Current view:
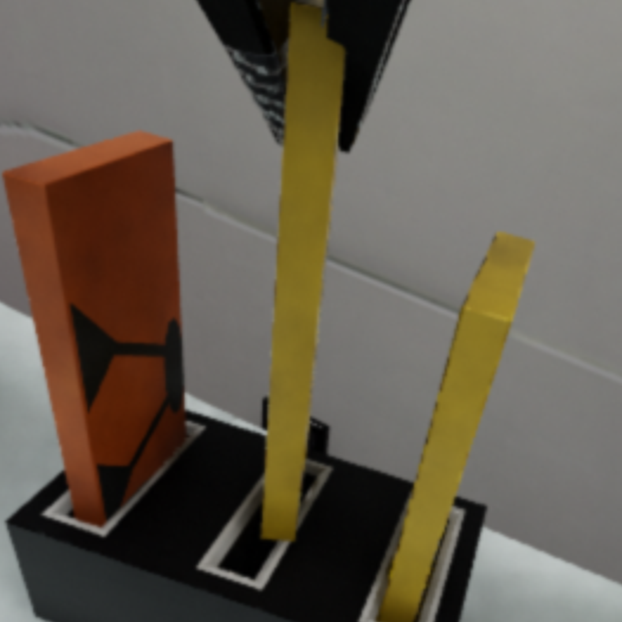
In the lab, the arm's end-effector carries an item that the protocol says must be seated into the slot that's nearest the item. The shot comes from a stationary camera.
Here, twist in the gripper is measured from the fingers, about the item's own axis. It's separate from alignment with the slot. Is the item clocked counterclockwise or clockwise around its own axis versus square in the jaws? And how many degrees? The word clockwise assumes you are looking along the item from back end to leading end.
Counterclockwise, 13°
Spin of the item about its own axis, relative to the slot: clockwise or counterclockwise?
Counterclockwise
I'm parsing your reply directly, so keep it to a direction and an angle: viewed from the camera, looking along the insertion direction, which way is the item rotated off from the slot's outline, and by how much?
counterclockwise 17°
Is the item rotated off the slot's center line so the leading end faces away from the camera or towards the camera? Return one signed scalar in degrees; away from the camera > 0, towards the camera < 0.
-1
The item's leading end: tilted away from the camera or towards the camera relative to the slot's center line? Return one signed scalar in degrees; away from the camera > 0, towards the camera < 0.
-1
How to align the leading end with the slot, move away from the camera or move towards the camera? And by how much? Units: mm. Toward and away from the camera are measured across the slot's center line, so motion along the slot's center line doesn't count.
Towards, 8 mm
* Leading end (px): [286, 488]
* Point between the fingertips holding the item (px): [320, 133]
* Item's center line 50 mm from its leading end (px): [303, 283]
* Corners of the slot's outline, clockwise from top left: [283, 457], [323, 469], [258, 580], [209, 564]
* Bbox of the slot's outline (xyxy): [209, 457, 323, 580]
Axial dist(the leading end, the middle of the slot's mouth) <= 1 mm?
Yes
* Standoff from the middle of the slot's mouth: 1 mm
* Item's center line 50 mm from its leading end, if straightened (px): [304, 285]
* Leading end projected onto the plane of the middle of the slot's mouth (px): [286, 490]
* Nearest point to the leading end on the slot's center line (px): [272, 510]
